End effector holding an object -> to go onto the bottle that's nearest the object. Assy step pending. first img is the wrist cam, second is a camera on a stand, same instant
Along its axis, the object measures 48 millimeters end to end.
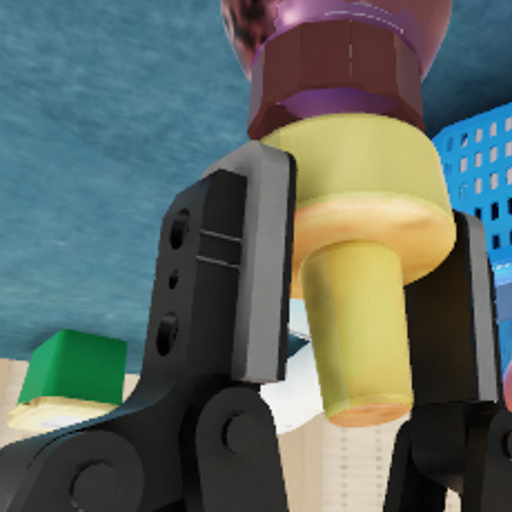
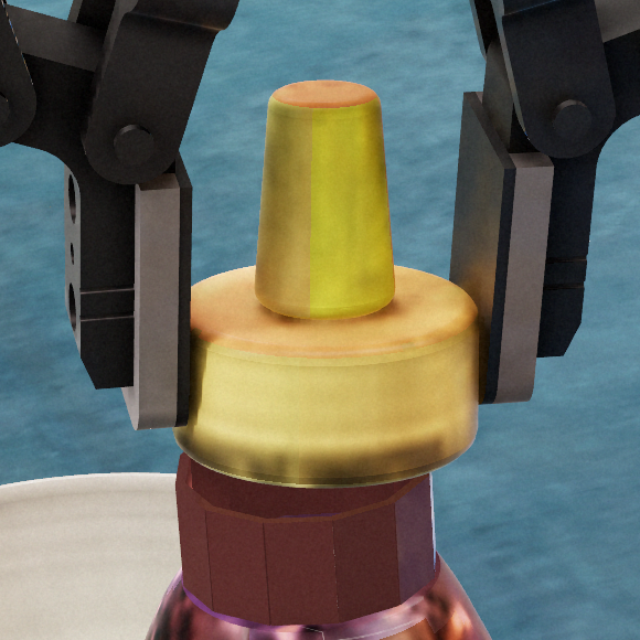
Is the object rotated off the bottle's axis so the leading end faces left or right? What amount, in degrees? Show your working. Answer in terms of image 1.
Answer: Leading end at (337, 172)
30 mm back along its center line: (356, 314)
If it were straight, that would be at (337, 316)
The difference has a component of 18.9 px right
At about 5.67 px/mm, that's 18.9 / 5.67 = 3.3 mm
Its back end leans asin(3.3 / 30) = 6° that way, so its leading end points left
Answer: left, 6 degrees
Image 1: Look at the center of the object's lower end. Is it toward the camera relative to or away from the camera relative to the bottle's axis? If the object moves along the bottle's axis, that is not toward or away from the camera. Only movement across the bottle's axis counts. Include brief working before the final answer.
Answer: Image 1: leading end at (337, 172), bottle at (337, 139)
Image 2: leading end at (325, 438), bottle at (303, 464)
Let g be the gap along the axis, d the offset away from image 1's camera, and s the offset to the right in image 1
s ≈ -0.1 mm
In image 1 it looks 6.6 mm out along the axis: 0.82 g + 0.58 d = 6.6
In image 2 it looks 3.3 mm out along the axis: 0.9 g - 0.29 d + 0.33 s = 3.3
Solving: g = 5.1 mm, d = 4.2 mm
Answer: away
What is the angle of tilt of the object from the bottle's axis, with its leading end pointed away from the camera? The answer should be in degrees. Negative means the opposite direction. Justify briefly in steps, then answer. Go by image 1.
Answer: If it were straight, the object would be seen about 58° from end-on
It's seen about 57° from end-on
Its back end leans 58 - 57 = 1° toward the camera, so its leading end points away from the camera
Answer: 1
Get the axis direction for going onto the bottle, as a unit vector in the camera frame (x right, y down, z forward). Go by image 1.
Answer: [-0.03, -0.85, 0.53]
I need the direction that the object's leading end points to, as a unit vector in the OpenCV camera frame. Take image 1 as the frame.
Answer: [-0.14, -0.84, 0.53]
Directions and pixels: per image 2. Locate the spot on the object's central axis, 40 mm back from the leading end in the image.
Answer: (324, 150)
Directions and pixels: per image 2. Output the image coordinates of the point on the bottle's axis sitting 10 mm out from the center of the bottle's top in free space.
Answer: (298, 397)
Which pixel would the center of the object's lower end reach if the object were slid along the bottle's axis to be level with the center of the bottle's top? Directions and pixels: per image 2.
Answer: (327, 472)
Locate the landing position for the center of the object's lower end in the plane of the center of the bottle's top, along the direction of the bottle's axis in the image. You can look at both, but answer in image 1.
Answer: (337, 151)
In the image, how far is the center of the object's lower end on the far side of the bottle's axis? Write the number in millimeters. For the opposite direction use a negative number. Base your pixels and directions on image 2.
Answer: -2.9
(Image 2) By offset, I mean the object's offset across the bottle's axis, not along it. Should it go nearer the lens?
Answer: No
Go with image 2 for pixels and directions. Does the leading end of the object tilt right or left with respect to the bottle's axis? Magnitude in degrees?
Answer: left, 4 degrees
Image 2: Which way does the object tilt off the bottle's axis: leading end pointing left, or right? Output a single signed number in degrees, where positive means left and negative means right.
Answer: 4
